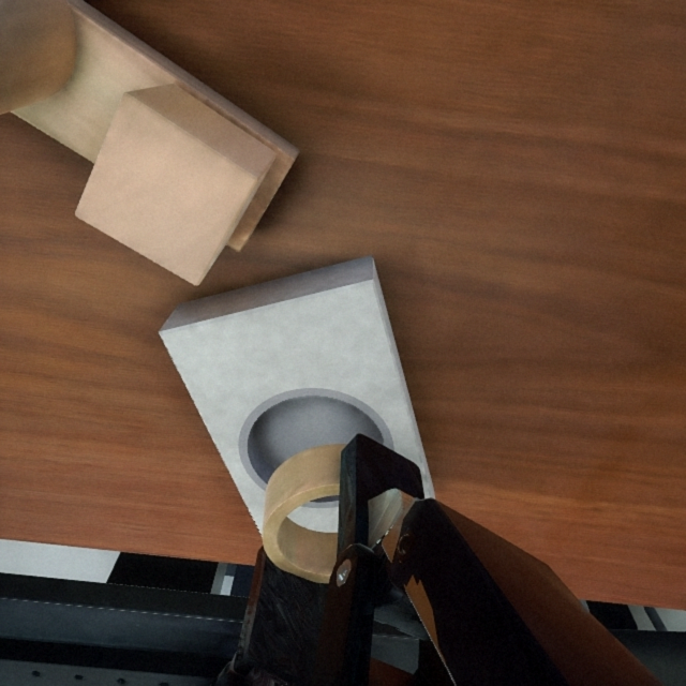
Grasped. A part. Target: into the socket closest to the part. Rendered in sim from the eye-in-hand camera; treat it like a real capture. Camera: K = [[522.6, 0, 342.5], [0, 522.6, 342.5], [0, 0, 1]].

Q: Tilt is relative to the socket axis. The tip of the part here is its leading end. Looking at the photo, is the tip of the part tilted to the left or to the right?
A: To the left.

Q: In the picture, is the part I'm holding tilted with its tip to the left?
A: Yes

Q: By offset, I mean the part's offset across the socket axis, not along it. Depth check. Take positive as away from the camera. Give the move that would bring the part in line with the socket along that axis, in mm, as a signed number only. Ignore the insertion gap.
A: +1.1

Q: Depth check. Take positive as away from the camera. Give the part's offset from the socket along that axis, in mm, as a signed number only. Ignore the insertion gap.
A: -1.1

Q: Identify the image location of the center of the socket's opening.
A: (316, 452)

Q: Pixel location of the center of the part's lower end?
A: (335, 494)

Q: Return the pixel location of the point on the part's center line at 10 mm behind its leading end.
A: (337, 522)

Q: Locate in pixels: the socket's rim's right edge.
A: (384, 458)

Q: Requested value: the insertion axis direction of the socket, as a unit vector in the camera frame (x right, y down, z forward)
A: [0.03, -0.49, 0.87]

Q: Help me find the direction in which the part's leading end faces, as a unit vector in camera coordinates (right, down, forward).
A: [-0.07, -0.52, 0.85]

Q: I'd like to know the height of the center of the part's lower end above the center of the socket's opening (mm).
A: 18.6 mm

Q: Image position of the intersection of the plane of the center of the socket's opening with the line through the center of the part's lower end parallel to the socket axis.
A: (337, 451)
